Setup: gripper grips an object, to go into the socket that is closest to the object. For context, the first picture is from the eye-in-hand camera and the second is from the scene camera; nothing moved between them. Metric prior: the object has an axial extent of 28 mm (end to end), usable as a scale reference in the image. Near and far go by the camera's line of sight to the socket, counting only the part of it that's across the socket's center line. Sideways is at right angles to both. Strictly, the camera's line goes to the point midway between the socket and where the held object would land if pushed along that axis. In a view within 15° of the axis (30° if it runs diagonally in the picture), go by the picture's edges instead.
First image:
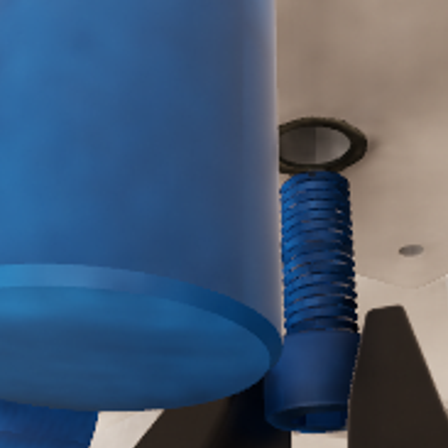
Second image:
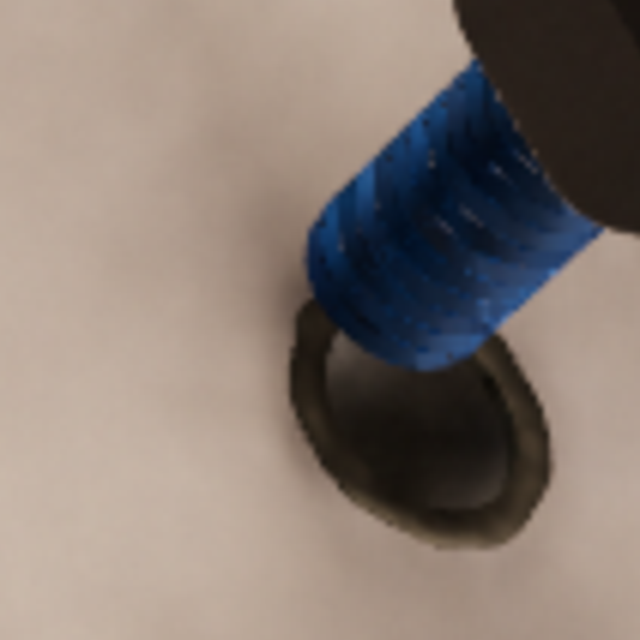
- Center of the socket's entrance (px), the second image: (422, 410)
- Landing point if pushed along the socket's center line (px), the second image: (361, 313)
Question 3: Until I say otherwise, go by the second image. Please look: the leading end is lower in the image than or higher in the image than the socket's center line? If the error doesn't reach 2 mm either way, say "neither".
Higher
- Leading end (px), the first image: (314, 186)
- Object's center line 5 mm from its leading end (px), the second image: (461, 217)
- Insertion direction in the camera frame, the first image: [-0.04, -0.91, 0.41]
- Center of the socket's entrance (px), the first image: (312, 148)
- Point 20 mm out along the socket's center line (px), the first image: (319, 311)
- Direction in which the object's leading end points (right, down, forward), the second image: [-0.53, 0.46, 0.71]
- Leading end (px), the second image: (392, 284)
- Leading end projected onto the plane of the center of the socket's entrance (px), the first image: (313, 170)
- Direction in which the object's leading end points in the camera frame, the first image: [-0.04, -0.92, 0.39]
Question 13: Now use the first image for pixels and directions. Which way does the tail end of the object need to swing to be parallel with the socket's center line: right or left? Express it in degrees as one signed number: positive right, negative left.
0
